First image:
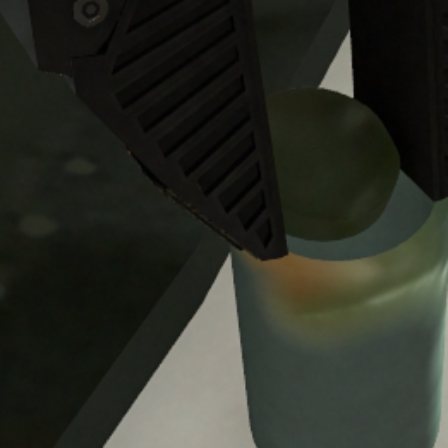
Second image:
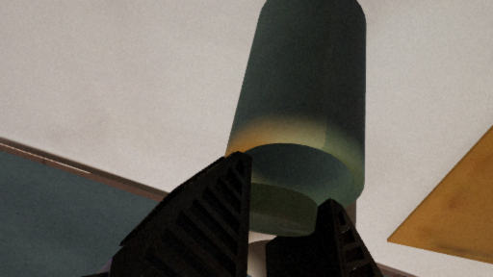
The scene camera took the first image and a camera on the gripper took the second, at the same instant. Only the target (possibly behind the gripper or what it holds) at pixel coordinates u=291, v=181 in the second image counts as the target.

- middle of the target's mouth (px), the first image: [338, 185]
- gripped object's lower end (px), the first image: [311, 174]
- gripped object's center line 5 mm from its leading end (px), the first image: [318, 156]
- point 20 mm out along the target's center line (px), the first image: [335, 97]
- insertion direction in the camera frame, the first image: [0.03, 0.72, 0.69]
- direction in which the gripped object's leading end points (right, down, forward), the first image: [-0.22, 0.60, 0.77]
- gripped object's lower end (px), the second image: [266, 198]
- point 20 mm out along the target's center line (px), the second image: [282, 250]
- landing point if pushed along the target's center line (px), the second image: [270, 174]
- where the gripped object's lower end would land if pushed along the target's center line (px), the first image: [313, 205]

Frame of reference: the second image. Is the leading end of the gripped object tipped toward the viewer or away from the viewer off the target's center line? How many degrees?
toward, 16 degrees

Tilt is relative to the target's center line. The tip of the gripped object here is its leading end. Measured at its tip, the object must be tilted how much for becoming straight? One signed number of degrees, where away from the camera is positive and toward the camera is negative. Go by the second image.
+16°

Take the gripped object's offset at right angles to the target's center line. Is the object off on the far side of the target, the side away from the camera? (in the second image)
No

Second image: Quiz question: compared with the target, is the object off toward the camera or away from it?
Toward it

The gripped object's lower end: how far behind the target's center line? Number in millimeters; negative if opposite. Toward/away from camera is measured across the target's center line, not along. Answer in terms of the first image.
-4.1

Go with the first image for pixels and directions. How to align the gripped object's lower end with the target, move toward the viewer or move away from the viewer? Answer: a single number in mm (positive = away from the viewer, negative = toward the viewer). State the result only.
4.1

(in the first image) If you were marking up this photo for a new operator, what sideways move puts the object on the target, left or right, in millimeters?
Right, 4.2 mm

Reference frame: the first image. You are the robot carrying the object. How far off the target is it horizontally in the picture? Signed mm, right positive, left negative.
-4.2 mm
